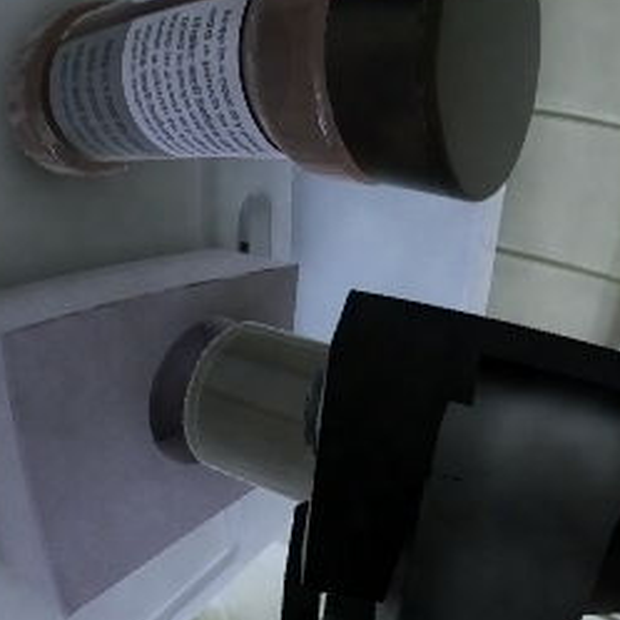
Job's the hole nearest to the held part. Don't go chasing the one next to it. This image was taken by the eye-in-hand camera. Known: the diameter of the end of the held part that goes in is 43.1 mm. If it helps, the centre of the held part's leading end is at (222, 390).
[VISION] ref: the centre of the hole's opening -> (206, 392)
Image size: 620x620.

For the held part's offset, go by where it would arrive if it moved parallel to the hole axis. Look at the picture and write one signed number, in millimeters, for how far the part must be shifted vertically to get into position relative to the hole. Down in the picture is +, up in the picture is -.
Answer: +2 mm

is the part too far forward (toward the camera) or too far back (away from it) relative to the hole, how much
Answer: too far back, 2 mm

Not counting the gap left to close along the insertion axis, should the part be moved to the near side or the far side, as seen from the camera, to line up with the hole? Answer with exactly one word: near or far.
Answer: near

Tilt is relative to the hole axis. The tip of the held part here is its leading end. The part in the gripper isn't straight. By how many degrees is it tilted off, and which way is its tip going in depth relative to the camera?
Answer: 9°, tip toward the camera

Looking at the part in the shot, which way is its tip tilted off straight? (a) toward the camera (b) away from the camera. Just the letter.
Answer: a
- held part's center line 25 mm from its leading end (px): (296, 416)
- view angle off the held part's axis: 60°
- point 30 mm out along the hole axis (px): (287, 423)
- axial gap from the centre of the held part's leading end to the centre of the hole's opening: 0.4 cm
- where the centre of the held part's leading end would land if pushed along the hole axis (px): (213, 387)
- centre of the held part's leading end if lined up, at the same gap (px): (215, 395)
